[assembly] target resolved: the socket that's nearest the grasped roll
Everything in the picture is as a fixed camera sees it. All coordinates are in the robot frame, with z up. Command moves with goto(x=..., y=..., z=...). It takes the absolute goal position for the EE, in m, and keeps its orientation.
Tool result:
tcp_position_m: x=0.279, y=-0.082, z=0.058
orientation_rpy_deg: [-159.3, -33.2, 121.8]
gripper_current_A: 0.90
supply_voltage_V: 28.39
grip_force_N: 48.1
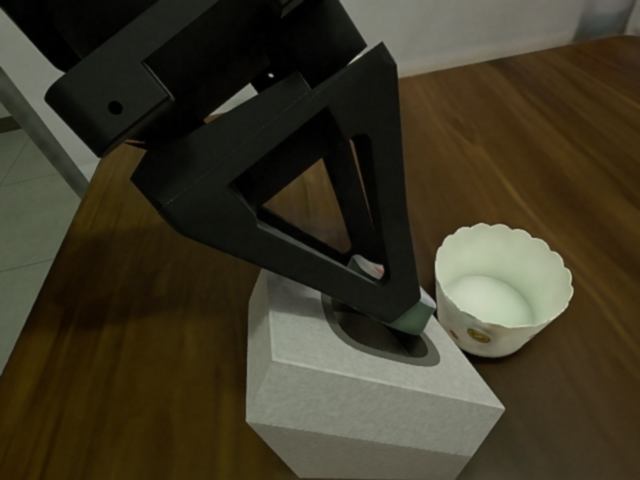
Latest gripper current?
0.90 A
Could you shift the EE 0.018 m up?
goto(x=0.279, y=-0.082, z=0.076)
